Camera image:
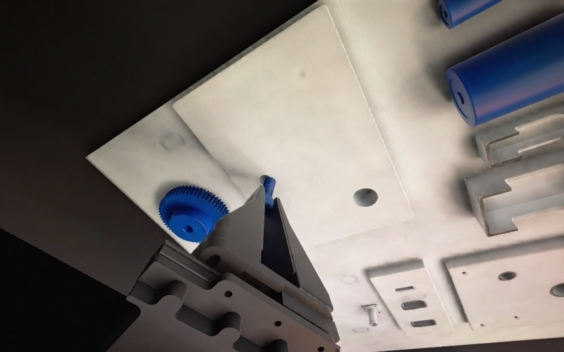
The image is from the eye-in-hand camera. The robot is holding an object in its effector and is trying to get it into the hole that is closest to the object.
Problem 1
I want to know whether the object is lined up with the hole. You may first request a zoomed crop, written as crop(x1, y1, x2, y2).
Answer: crop(220, 130, 320, 230)
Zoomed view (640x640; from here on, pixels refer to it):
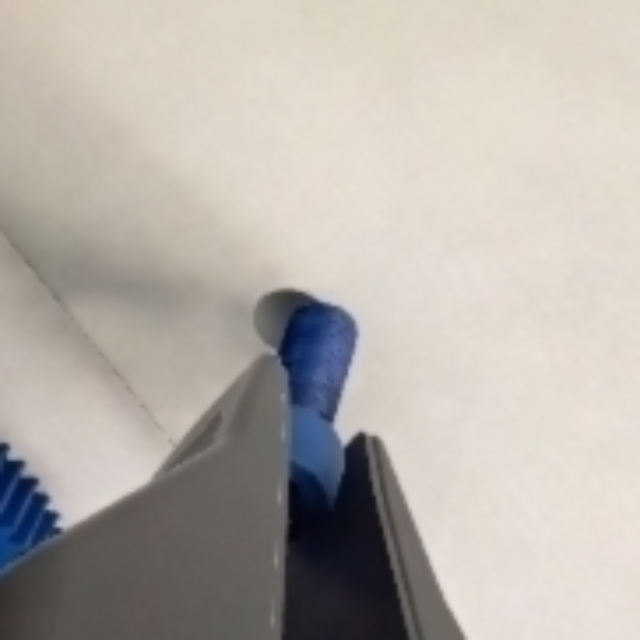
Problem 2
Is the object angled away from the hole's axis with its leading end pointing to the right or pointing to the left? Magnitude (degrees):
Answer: right, 0.3 degrees
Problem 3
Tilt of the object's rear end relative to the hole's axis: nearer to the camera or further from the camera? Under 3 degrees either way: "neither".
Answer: neither
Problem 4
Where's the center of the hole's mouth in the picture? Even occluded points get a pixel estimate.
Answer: (291, 323)
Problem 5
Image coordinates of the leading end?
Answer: (323, 330)
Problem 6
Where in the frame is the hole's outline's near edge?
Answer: (301, 292)
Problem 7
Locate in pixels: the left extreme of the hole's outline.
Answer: (253, 310)
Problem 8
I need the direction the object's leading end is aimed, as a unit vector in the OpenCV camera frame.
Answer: [0.16, -0.59, 0.79]
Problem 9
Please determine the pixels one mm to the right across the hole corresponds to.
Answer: 8.9
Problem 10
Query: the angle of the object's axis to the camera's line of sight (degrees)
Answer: 39.2 degrees
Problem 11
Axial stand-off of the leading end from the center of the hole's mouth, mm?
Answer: 0.2 mm
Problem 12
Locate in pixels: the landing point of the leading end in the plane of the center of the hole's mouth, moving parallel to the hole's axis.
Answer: (323, 329)
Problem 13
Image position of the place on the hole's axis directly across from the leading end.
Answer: (291, 324)
